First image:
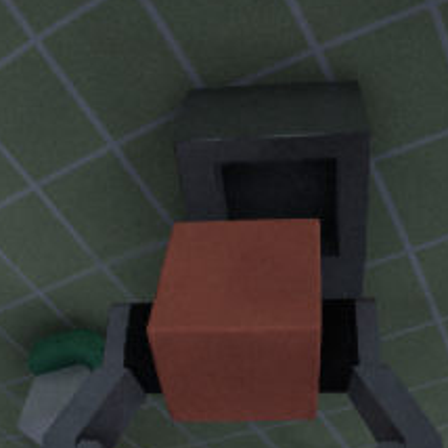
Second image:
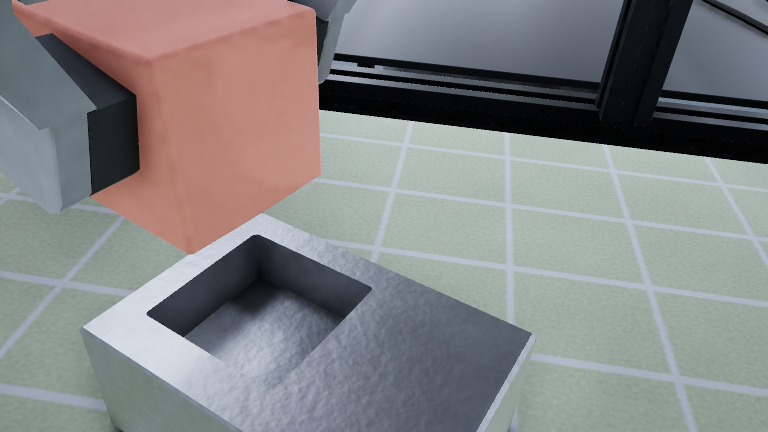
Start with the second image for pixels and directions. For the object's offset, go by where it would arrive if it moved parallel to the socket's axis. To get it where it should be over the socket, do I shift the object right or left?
right
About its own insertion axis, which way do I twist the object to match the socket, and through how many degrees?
Counterclockwise, through 2 degrees.
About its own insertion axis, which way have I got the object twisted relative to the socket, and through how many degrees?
Clockwise, through 2 degrees.
